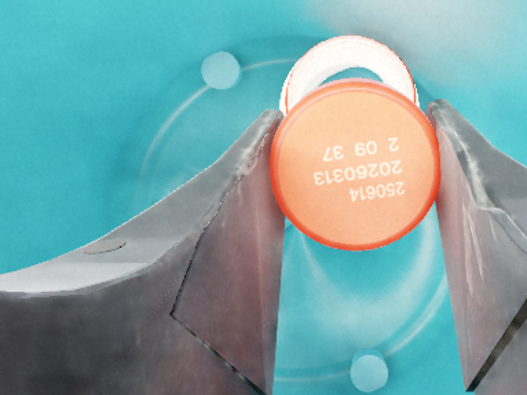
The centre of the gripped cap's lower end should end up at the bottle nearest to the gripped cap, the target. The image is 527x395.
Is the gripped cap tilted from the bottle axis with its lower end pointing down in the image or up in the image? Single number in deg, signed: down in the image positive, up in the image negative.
-9

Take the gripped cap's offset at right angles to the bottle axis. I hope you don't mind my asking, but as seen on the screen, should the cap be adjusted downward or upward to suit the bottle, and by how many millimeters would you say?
Upward, 16 mm

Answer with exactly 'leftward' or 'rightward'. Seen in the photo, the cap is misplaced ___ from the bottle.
rightward
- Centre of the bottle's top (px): [350, 99]
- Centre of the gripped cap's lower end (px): [355, 159]
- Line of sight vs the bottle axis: 4°
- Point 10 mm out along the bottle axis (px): [351, 96]

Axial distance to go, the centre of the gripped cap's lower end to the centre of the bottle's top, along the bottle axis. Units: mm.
Hard to tell from nearly end-on: roughly 16 to 33 mm. A side view would help.
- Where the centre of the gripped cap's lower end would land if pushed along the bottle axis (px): [353, 155]
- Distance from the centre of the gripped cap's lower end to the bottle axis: 16 mm
